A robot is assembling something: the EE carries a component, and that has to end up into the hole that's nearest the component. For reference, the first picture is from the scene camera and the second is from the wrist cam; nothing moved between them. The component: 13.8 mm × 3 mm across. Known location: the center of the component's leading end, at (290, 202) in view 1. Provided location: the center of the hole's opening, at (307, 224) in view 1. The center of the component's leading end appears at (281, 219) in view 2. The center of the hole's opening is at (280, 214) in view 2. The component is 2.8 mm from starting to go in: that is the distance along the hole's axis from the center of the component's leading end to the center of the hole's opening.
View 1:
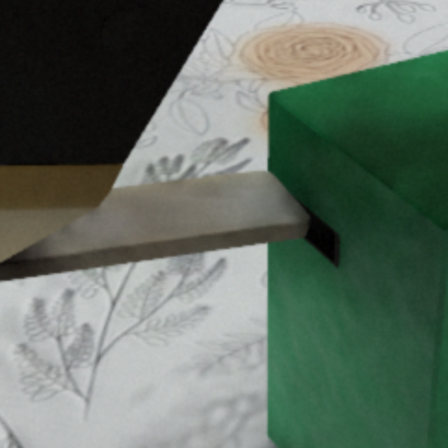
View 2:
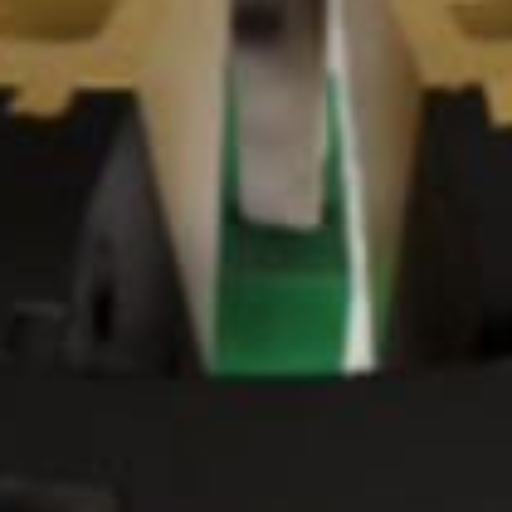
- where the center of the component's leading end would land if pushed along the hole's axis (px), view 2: (281, 230)
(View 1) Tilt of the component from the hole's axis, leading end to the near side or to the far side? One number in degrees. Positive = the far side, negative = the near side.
5
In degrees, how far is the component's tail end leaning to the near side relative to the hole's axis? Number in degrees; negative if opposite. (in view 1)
5
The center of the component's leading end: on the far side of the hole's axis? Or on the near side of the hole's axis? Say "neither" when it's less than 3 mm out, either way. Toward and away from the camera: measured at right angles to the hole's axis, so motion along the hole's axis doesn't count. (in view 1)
neither
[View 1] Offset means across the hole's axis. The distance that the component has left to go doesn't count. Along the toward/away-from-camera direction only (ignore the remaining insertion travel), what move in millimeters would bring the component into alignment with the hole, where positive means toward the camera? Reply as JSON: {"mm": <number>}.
{"mm": -2}
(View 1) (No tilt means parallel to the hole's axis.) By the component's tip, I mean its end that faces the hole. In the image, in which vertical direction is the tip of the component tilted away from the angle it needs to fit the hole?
Down
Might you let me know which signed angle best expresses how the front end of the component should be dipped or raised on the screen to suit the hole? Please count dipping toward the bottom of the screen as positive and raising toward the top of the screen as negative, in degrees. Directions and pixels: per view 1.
-6°
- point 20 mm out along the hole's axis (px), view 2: (282, 130)
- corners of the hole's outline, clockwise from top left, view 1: (281, 188), (335, 233), (334, 262), (281, 216)
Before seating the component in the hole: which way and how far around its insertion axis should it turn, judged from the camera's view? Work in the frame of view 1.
counterclockwise 9°
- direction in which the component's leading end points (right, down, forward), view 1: [0.86, -0.17, 0.48]
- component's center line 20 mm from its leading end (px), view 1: (168, 218)
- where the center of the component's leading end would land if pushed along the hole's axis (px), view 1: (307, 197)
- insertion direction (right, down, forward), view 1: [0.88, -0.28, 0.39]
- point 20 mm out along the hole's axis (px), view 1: (185, 258)
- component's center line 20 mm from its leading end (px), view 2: (280, 145)
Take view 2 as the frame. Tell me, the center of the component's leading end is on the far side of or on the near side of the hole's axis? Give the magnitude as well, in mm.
4 mm to the near side
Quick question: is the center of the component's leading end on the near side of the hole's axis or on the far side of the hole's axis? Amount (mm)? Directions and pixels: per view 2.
4 mm to the near side
